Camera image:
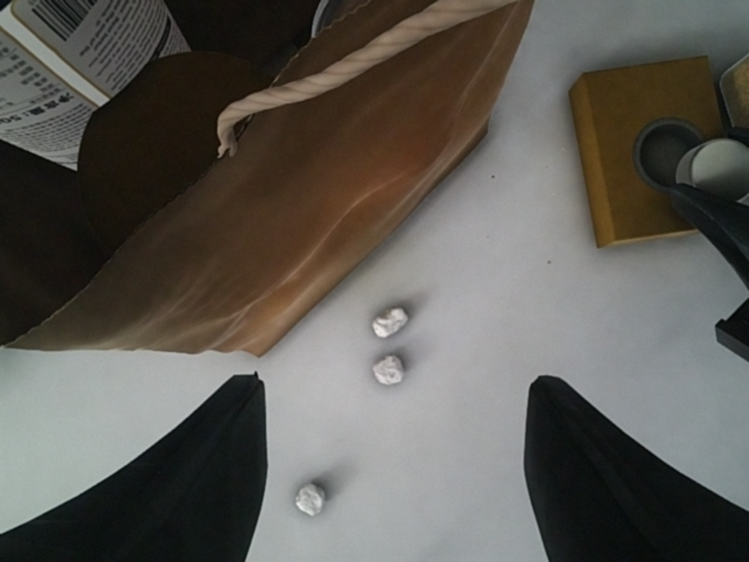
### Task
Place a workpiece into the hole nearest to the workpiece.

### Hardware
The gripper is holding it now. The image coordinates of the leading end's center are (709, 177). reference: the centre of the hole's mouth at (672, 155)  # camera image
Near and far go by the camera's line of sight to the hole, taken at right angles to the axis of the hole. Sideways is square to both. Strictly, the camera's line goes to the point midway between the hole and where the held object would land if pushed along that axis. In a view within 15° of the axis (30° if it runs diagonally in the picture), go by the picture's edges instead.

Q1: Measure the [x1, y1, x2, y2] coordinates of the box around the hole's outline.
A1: [639, 124, 705, 187]
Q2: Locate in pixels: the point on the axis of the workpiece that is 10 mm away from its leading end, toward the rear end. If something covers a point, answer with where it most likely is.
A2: (718, 174)
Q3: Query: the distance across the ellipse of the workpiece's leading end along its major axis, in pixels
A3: 67
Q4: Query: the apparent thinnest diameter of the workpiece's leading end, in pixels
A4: 65
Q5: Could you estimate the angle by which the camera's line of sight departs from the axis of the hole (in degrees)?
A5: 30.9
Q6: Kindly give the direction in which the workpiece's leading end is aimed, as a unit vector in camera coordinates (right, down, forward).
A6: [0.03, 0.04, 1.00]
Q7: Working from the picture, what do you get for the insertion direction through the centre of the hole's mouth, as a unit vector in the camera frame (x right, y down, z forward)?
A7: [-0.01, 0.10, 0.99]
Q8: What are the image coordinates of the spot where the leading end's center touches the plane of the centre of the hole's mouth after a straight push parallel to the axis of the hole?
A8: (702, 180)
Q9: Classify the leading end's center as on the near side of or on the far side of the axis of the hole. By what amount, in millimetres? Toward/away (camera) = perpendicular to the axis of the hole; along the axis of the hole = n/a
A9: 8 mm to the far side
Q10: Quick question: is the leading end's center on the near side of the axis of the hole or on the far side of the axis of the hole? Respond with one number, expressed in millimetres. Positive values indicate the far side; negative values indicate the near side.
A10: 8
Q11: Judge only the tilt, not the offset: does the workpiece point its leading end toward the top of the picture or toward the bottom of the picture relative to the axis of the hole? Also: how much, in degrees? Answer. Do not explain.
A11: 2.1° up
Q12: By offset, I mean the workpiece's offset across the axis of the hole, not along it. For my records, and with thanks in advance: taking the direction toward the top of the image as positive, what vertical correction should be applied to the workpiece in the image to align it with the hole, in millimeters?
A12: +22 mm
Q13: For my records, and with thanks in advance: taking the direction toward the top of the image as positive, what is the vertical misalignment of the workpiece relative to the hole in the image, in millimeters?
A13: -22 mm
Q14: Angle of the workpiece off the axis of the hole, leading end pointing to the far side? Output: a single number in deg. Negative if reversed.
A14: 3.3
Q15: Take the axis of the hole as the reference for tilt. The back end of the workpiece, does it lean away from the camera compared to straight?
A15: No
